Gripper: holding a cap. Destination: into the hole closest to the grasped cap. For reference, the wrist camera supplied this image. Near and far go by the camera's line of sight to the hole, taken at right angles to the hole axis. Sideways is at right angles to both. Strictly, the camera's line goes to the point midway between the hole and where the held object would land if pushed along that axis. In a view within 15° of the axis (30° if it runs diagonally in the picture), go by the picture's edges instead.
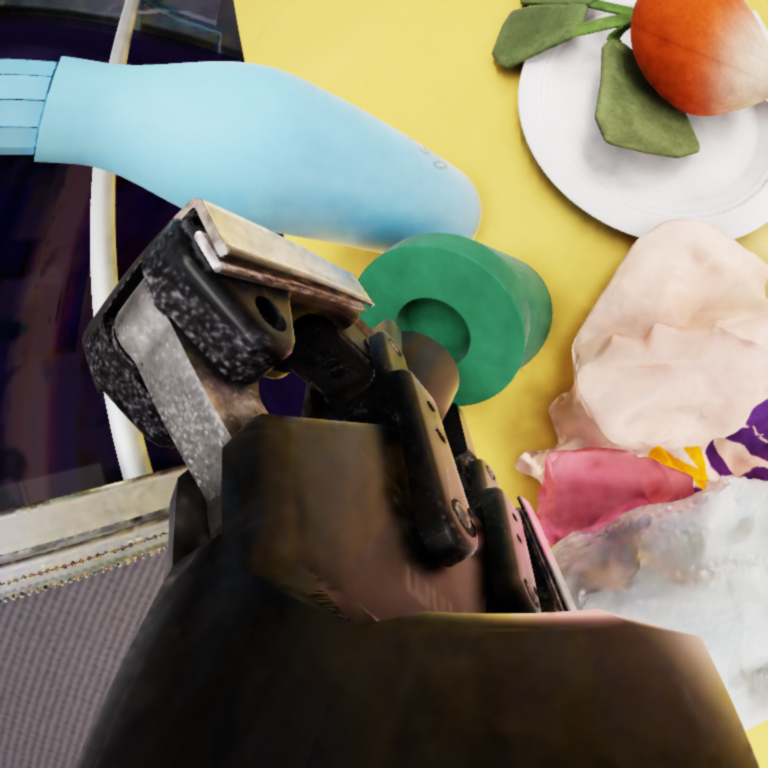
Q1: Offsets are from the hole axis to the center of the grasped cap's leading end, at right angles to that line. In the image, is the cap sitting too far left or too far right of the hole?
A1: Right
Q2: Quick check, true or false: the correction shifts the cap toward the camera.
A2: False
